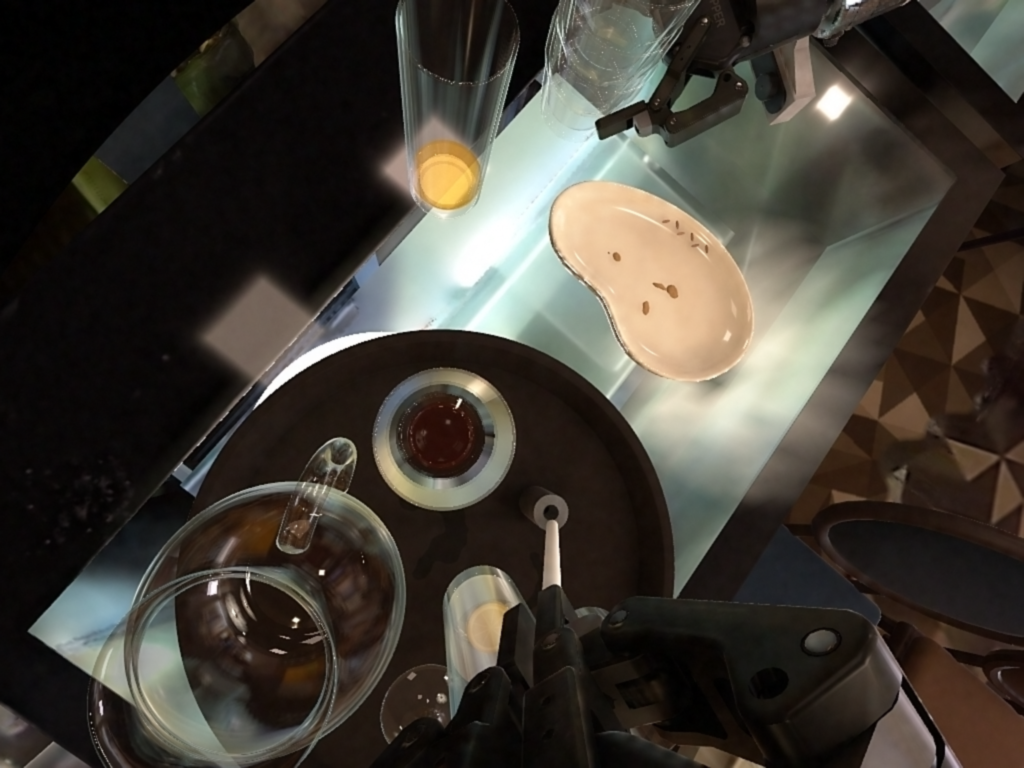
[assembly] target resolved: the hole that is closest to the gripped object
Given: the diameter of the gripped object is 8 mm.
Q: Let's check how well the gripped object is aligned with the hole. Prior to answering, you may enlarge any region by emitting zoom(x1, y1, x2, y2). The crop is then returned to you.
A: zoom(490, 480, 590, 580)
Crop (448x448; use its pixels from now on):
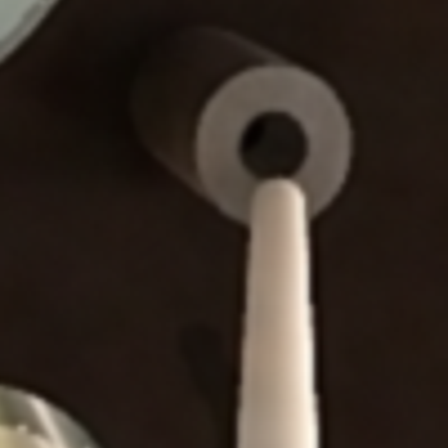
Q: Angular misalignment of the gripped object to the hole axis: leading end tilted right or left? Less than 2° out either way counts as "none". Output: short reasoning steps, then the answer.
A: Leading end at (278, 204)
50 mm back along its center line: (278, 282)
If it were straight, that would be at (379, 279)
The difference has a component of 98.0 px left
At about 7.37 px/mm, that's 98.0 / 7.37 = 13.3 mm
Its rear end leans asin(13.3 / 50) = 15° that way, so its leading end points right
Final answer: Right
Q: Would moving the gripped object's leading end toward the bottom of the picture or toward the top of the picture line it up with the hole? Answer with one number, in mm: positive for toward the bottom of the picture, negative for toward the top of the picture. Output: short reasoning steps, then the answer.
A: Leading end at (278, 204), hole at (273, 146)
Gap along the axis ≈ 3.2 mm
Pushed straight in, it lands at (272, 200)
Its miss has a component of 53.8 px toward the bottom of the picture
Scale that way ≈ 6.59 px/mm
Offset = 53.8 / 6.59 = 8.2 mm
Final answer: -8.2
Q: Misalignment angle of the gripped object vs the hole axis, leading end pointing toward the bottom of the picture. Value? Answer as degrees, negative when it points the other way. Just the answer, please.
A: 0
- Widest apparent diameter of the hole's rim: 74 px
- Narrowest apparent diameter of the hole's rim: 69 px
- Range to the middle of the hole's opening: 35.7 cm
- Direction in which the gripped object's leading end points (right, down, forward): [0.08, 0.08, 0.99]
